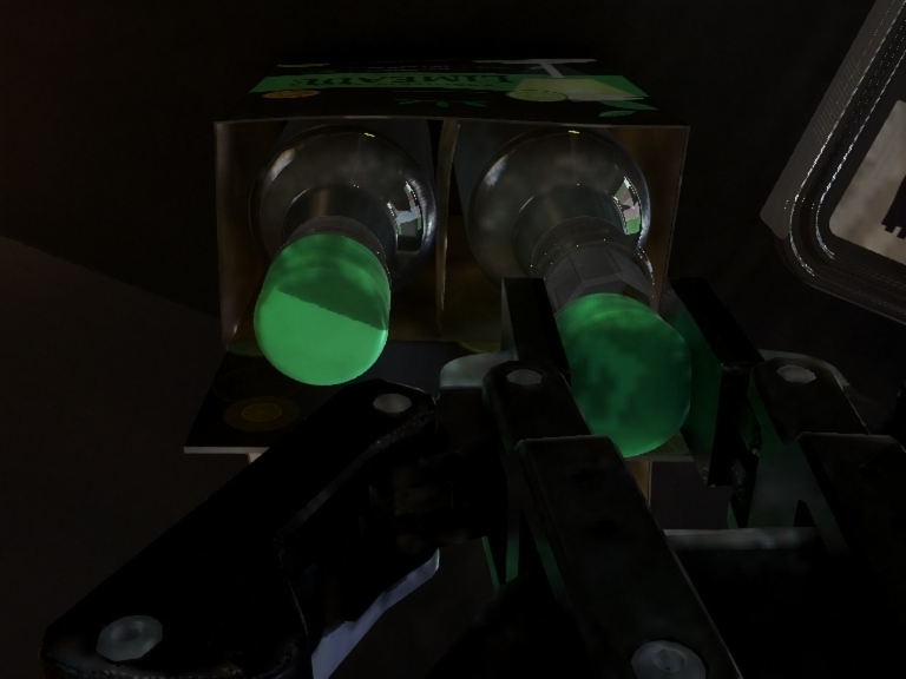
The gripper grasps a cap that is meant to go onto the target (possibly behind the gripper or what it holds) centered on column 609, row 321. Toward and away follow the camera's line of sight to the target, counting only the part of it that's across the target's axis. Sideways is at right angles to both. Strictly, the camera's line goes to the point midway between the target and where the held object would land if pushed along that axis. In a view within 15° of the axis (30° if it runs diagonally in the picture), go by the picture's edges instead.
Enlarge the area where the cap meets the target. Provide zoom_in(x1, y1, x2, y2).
zoom_in(480, 230, 730, 480)
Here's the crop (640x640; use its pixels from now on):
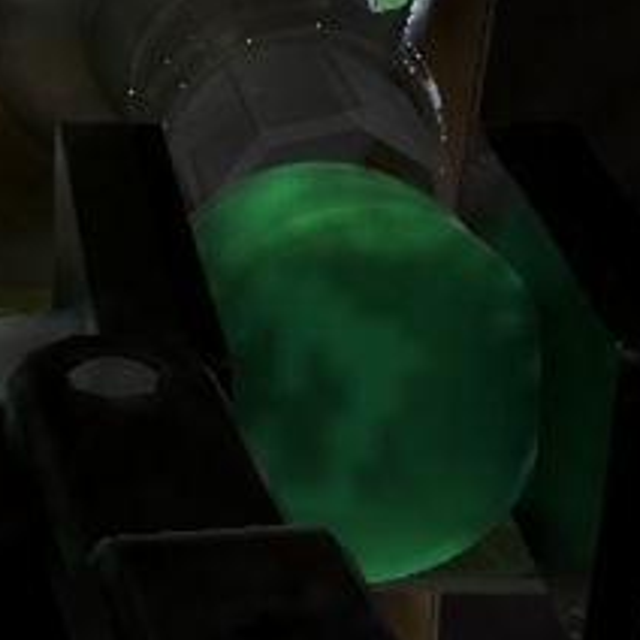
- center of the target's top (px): (331, 235)
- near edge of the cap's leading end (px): (237, 179)
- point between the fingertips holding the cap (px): (305, 247)
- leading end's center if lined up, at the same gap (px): (358, 290)
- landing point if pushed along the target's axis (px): (287, 275)
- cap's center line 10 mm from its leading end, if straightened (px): (339, 396)
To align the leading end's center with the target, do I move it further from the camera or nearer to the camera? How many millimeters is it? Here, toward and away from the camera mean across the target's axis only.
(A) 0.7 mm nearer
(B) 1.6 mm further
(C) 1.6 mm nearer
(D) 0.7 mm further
C
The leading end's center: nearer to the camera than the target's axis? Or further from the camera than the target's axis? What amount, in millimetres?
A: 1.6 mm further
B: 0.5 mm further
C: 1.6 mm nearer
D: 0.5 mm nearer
A
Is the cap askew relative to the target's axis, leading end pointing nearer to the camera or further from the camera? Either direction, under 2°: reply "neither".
further
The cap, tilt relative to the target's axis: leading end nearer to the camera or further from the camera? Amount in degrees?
10.2° further
